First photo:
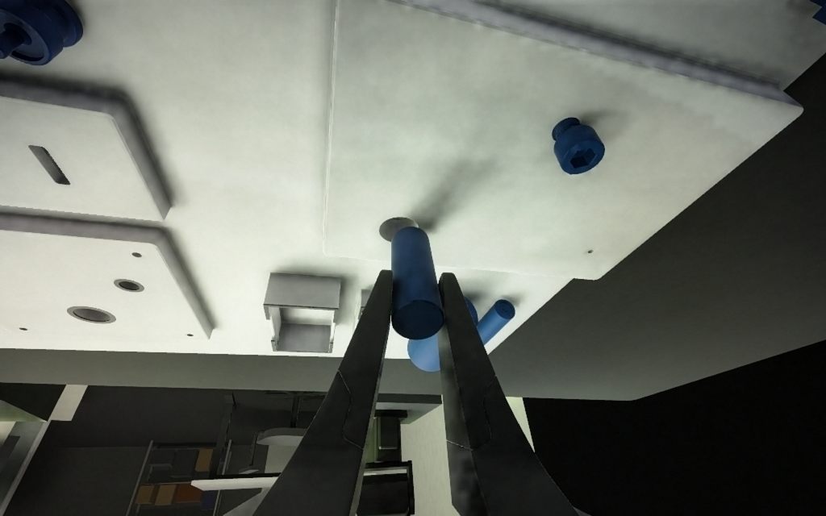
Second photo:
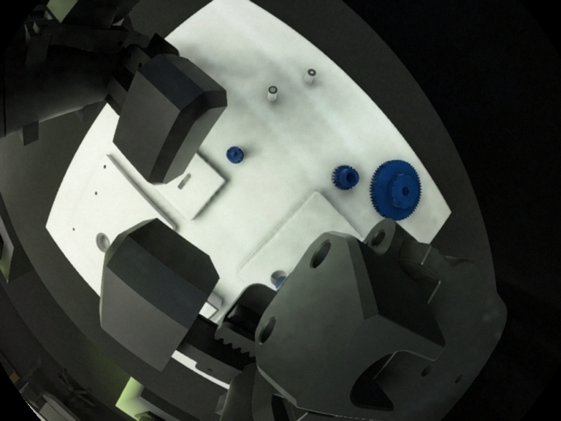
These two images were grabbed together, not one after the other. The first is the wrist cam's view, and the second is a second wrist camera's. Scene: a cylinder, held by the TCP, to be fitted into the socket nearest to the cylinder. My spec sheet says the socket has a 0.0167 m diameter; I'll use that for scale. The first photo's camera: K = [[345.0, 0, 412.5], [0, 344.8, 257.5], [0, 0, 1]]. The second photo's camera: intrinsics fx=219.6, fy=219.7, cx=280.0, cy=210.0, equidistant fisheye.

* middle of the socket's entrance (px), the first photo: [399, 230]
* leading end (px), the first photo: [410, 242]
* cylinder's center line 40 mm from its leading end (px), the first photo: [416, 302]
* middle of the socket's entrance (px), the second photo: [279, 278]
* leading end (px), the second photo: [283, 284]
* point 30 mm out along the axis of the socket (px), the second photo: [282, 294]
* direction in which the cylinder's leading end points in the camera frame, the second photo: [-0.27, 0.19, 0.94]
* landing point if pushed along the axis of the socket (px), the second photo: [283, 281]
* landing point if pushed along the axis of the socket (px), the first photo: [409, 232]

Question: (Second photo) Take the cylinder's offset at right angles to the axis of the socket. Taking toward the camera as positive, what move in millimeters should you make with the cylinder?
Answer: 4 mm

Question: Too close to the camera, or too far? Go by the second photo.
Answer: Too far.

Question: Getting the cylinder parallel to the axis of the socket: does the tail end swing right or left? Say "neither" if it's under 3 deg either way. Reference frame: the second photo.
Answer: left

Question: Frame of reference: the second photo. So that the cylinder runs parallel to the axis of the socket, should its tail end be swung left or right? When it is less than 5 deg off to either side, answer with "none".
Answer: left

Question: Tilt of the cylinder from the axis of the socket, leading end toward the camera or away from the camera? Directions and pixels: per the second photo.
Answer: away

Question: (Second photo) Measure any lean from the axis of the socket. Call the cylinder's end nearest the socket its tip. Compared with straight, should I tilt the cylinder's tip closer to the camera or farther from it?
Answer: Closer to the camera.

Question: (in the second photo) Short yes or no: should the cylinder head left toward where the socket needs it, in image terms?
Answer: Yes

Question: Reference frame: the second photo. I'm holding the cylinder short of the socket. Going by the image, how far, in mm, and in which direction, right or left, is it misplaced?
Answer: 3 mm, right
